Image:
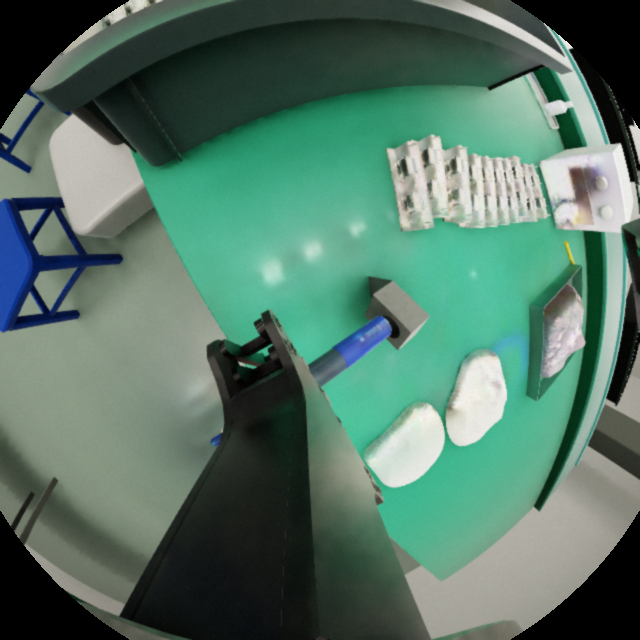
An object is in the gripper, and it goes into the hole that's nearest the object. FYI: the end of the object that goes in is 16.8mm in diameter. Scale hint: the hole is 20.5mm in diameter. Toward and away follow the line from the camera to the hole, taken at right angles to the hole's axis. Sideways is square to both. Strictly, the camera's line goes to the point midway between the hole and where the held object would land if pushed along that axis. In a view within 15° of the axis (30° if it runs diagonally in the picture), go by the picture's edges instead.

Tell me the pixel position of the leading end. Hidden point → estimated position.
[384, 325]
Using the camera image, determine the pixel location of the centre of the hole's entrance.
[389, 327]
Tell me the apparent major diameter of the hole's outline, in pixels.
27 px
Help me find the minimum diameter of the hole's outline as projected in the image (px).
14 px
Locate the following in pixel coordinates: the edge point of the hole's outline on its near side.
[395, 322]
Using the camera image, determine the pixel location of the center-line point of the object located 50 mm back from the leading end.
[329, 365]
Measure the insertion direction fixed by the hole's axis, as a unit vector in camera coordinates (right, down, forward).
[0.78, -0.51, 0.36]
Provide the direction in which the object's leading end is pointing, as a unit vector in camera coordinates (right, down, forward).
[0.79, -0.51, 0.34]
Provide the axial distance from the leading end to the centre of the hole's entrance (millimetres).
9.4 mm
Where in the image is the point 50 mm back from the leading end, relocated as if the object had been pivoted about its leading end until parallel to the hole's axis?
[330, 365]
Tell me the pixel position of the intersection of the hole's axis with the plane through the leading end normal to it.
[381, 333]
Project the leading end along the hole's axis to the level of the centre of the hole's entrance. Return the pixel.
[392, 318]
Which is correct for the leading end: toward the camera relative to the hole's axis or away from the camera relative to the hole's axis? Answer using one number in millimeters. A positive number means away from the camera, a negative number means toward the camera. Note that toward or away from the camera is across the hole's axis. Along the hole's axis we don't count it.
-10.7
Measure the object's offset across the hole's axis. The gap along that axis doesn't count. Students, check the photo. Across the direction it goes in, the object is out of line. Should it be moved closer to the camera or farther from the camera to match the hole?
Farther
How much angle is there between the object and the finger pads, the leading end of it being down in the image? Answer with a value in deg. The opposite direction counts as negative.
-1
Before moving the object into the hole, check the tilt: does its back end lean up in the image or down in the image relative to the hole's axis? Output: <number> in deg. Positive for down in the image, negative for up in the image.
-1
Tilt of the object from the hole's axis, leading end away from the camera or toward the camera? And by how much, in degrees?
toward, 1 deg
